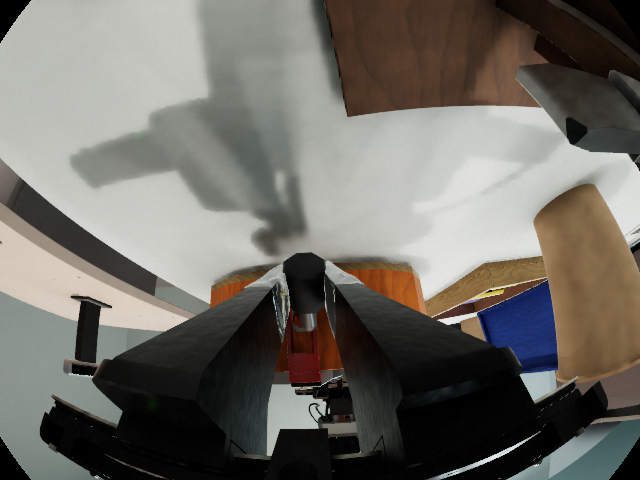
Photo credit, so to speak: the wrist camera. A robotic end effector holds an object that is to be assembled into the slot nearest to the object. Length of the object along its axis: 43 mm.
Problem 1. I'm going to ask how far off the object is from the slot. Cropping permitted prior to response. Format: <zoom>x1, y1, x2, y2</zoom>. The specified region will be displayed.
<zoom>250, 250, 350, 350</zoom>
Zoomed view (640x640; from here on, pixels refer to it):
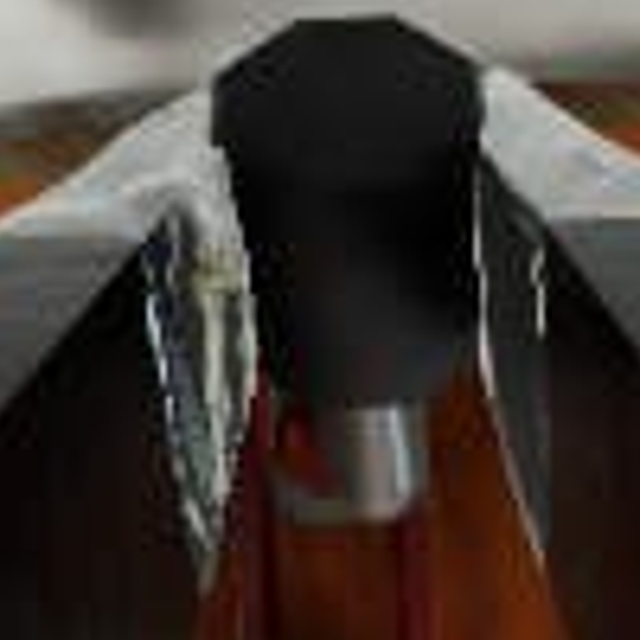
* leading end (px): (379,495)
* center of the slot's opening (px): (330,513)
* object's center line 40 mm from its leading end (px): (348,125)
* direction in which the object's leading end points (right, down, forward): [0.02, 0.81, 0.59]

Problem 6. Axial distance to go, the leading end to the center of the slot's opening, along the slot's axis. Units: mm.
Unclear from nearly end-on: about 0 to 12 mm. A side view would help.
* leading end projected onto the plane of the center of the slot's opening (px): (387,501)
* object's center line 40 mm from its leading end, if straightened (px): (265,408)

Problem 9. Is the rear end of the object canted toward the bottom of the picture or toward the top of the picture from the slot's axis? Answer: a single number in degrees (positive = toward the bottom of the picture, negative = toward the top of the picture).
-28

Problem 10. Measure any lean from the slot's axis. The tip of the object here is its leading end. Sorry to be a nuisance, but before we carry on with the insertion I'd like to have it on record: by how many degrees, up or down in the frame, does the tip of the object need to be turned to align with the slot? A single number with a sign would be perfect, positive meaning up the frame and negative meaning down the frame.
+28°

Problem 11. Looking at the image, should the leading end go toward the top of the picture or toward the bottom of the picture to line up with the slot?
down

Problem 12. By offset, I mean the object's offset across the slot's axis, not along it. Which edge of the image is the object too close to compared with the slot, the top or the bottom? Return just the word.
top

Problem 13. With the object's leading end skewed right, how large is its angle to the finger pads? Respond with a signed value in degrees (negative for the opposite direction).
0

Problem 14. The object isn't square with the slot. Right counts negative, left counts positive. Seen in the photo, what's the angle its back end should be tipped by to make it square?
5°

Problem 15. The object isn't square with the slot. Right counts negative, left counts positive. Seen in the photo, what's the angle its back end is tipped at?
-5°
